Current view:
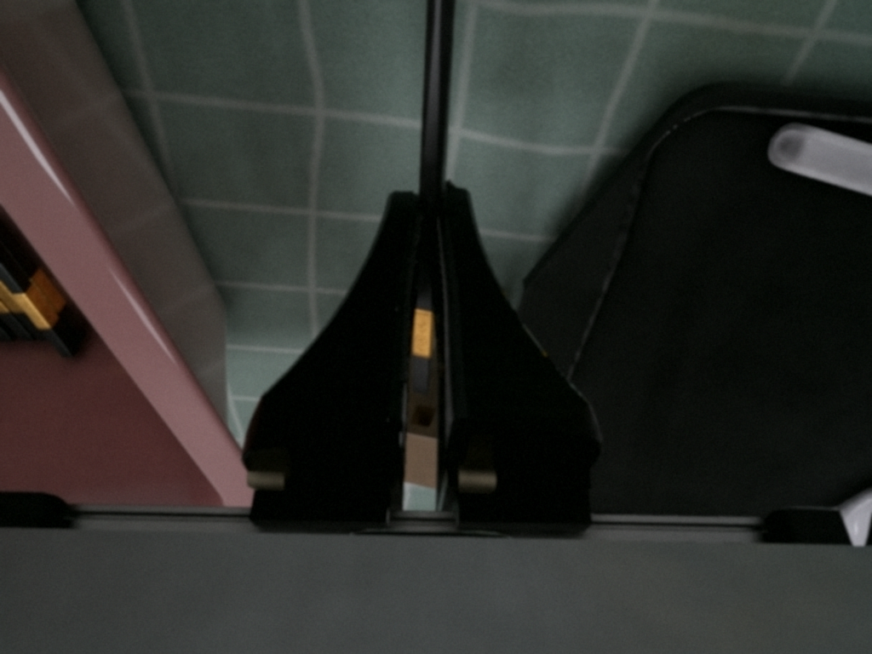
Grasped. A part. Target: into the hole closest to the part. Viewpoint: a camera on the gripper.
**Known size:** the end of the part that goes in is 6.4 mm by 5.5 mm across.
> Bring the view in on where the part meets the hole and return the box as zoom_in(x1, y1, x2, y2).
zoom_in(340, 290, 480, 430)
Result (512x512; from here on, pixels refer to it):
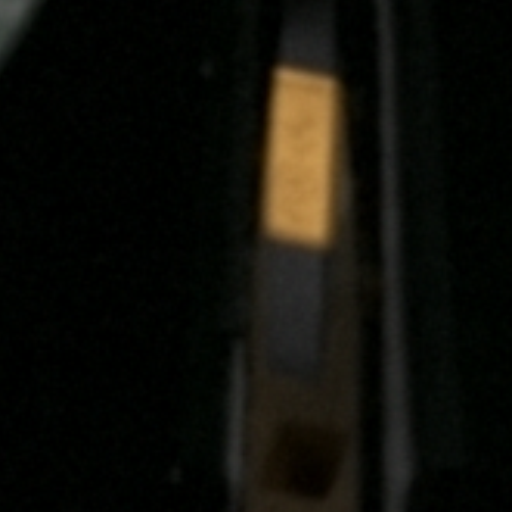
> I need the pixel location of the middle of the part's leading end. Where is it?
(300, 354)
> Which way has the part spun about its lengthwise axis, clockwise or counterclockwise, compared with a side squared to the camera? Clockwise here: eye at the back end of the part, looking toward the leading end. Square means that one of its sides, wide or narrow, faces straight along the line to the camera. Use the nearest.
Clockwise
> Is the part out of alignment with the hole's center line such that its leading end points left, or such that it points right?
Left
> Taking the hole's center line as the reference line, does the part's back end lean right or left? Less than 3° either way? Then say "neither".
Right
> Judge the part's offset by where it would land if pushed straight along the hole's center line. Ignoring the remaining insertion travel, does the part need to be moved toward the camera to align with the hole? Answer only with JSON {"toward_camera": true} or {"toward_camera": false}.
{"toward_camera": true}
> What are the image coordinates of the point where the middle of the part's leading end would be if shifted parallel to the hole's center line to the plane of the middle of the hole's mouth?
(308, 410)
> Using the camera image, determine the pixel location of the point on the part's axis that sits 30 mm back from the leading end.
(312, 104)
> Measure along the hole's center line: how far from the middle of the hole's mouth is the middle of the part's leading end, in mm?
8 mm
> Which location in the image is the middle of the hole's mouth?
(302, 459)
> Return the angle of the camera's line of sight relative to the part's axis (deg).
38.5°
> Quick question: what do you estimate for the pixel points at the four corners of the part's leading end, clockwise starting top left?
(279, 319), (340, 333), (322, 390), (259, 376)
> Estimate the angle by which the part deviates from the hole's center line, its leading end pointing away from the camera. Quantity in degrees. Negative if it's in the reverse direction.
-0.2
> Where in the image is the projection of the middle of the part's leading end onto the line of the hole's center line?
(294, 404)
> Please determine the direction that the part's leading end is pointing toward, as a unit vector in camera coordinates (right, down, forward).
[-0.05, 0.70, 0.71]
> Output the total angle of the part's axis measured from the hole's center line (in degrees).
7.3°
